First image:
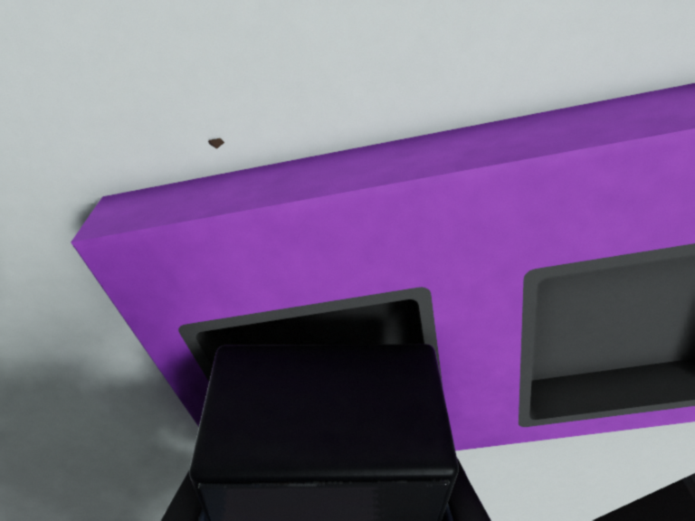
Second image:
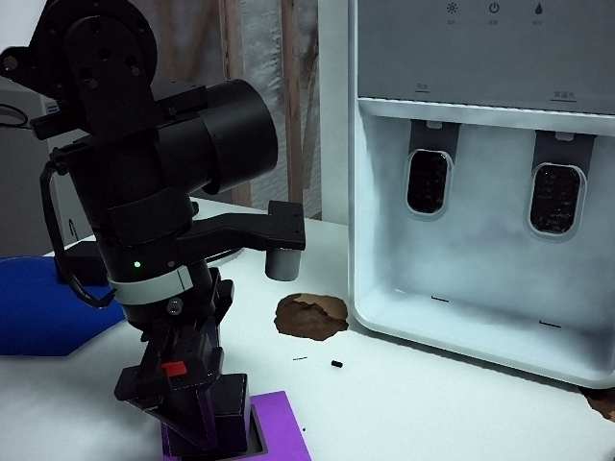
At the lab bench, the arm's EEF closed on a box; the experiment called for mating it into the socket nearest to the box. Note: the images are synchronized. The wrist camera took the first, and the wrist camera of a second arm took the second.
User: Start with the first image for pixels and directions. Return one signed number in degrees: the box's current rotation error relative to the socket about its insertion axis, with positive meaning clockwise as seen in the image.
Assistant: 12.4
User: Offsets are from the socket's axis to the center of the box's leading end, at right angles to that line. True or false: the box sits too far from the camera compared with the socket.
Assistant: True
